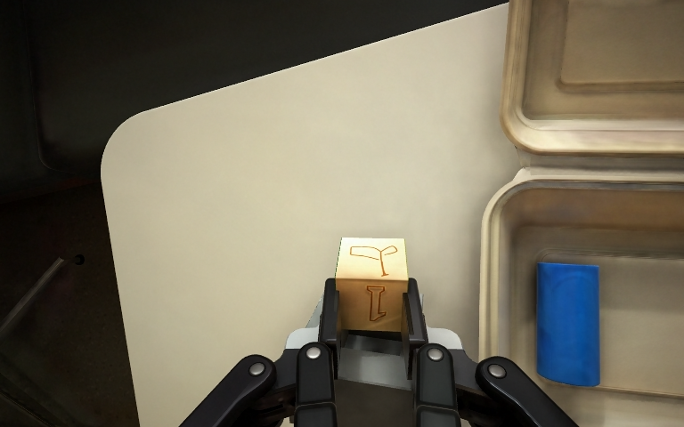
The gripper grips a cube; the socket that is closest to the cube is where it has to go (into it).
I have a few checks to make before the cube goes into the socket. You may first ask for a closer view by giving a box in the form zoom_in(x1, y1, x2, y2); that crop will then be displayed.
zoom_in(300, 220, 450, 370)
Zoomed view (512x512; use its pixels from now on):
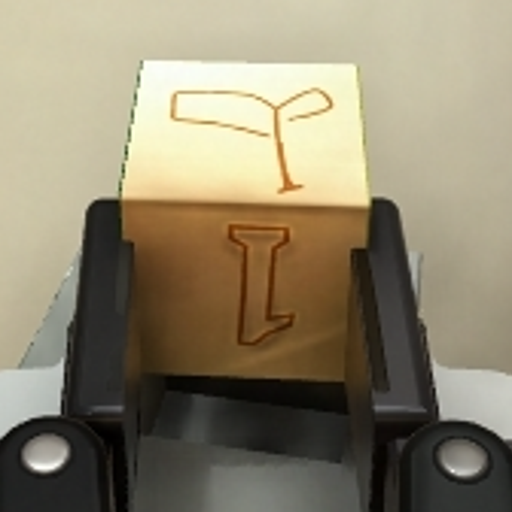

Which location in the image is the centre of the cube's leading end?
(246, 298)

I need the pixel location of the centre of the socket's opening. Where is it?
(244, 372)

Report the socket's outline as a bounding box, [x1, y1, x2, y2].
[111, 297, 362, 463]

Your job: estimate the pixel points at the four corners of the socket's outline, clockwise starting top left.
(163, 297), (362, 321), (341, 463), (111, 430)

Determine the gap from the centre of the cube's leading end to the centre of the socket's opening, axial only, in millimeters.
12.9 mm

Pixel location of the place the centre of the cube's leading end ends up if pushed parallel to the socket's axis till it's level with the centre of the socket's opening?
(246, 373)

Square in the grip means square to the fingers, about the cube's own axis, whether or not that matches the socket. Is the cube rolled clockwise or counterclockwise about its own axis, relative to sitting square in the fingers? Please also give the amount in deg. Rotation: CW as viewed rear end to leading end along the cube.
Clockwise, 3 deg

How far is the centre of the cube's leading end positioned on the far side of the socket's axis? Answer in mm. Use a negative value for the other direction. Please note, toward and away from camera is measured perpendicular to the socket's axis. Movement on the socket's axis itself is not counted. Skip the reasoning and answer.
-0.1

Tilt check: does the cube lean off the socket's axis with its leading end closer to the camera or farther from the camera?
Farther

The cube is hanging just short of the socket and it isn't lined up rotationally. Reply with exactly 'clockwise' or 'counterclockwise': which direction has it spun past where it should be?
counterclockwise

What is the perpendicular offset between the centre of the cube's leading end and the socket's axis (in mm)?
0.4 mm
